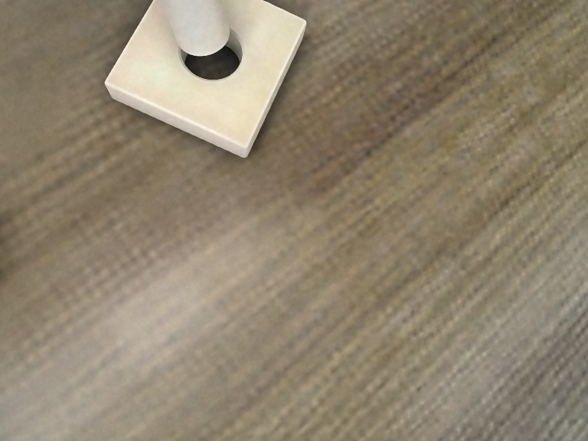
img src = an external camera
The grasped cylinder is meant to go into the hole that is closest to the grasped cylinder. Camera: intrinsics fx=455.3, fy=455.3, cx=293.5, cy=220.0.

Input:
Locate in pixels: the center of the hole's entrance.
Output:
[211, 51]

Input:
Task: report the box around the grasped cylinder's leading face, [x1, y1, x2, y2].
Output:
[176, 14, 229, 56]

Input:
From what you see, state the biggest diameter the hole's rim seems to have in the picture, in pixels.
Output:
61 px

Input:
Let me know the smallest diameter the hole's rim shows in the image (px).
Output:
54 px

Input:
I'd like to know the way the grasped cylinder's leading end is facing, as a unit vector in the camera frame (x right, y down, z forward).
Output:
[0.05, 0.34, 0.94]

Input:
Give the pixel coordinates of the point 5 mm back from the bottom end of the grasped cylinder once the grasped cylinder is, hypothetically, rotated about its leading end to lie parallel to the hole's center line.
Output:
[202, 23]

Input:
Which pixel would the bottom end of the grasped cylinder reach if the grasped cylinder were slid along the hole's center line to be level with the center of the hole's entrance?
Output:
[204, 45]

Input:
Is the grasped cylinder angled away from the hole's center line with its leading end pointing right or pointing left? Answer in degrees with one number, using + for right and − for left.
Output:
10

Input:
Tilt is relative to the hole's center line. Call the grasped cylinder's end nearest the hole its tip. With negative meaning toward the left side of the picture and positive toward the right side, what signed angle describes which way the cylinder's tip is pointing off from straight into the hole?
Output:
+10°

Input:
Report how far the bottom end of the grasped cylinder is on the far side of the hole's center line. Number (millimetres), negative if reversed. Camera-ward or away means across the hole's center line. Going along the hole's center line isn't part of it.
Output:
2.0

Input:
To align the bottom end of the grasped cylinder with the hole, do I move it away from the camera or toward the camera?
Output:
Toward

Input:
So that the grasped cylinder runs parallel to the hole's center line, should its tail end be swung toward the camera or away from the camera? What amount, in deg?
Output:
Toward, 10°
